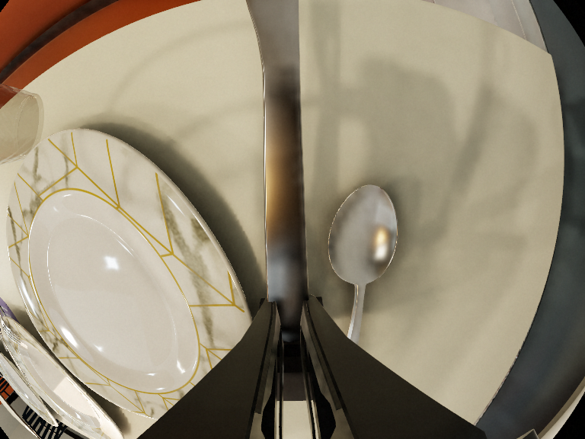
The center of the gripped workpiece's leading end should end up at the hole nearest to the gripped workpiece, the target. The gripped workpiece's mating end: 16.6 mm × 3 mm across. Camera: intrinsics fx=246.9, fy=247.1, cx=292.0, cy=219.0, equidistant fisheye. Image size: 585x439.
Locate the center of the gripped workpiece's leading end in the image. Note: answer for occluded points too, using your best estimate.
(290, 339)
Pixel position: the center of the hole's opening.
(294, 350)
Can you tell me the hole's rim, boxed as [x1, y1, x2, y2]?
[268, 343, 320, 356]
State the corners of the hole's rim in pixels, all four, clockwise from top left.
(270, 344), (318, 343), (320, 355), (268, 356)
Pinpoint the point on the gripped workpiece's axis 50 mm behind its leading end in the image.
(284, 243)
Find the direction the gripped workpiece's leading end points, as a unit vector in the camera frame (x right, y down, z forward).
[0.03, 0.91, 0.42]
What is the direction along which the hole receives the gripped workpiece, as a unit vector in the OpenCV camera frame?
[0.03, 0.97, 0.23]
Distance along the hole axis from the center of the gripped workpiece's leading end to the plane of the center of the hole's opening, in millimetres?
3 mm
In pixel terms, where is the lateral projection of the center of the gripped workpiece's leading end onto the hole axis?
(294, 345)
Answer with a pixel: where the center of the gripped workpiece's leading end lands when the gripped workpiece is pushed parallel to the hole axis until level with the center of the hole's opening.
(290, 344)
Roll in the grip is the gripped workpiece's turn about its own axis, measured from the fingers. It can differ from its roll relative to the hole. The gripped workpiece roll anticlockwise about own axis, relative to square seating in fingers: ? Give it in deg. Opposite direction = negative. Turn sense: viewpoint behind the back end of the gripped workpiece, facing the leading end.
-1
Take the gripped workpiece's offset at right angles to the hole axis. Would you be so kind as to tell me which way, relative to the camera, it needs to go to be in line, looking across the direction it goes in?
Toward the camera
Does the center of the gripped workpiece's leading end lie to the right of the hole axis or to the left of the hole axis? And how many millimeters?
left, 2 mm
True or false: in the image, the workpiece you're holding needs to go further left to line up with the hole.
False
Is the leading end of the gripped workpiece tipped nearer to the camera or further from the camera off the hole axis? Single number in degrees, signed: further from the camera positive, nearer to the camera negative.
+11
